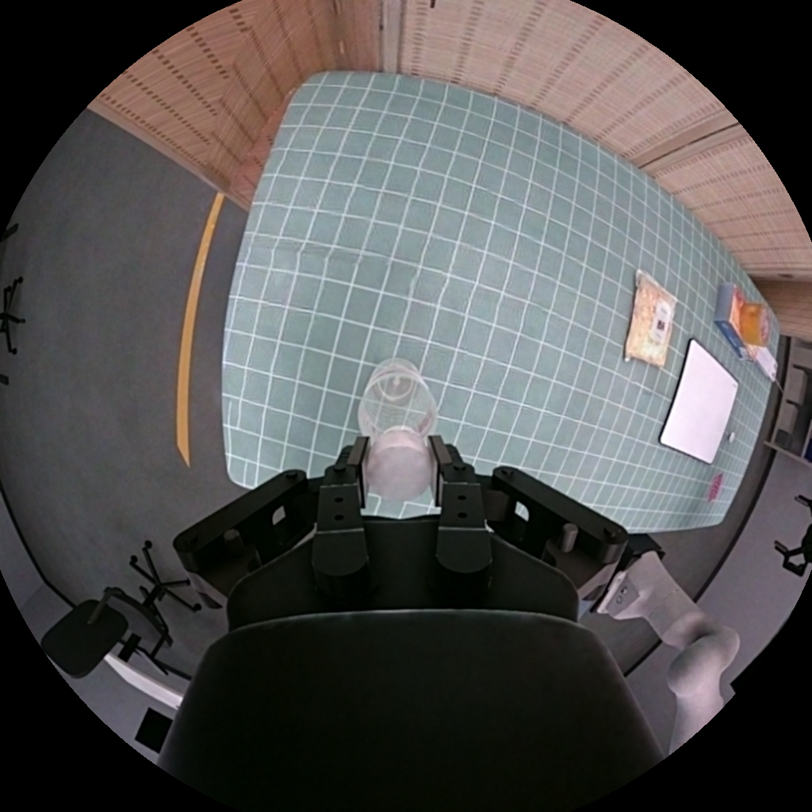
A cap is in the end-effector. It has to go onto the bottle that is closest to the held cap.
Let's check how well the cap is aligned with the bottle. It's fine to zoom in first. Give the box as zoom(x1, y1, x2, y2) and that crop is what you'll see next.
zoom(330, 380, 460, 510)
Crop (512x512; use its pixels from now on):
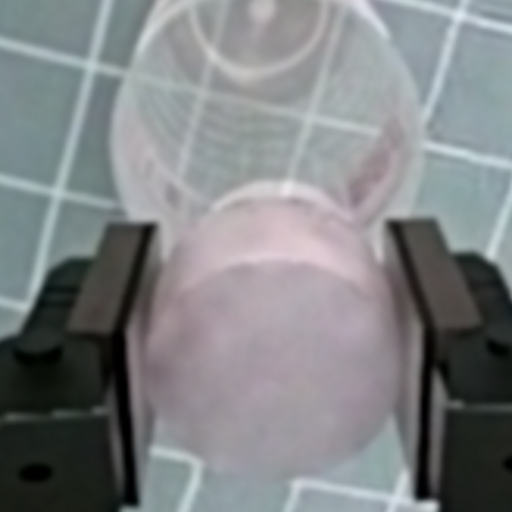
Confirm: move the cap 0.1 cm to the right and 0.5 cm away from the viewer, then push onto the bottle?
Yes. It's already straight, so go ahead.
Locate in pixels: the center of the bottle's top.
[275, 258]
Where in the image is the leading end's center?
[272, 303]
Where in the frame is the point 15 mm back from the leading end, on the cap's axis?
[273, 354]
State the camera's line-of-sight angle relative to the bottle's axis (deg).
23
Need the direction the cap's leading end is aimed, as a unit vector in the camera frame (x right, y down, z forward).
[-0.03, -0.26, 0.96]
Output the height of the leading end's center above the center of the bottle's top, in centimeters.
2.7
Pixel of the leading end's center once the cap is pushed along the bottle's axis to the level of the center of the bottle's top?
[268, 229]
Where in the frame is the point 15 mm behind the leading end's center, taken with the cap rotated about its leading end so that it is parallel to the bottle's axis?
[275, 354]
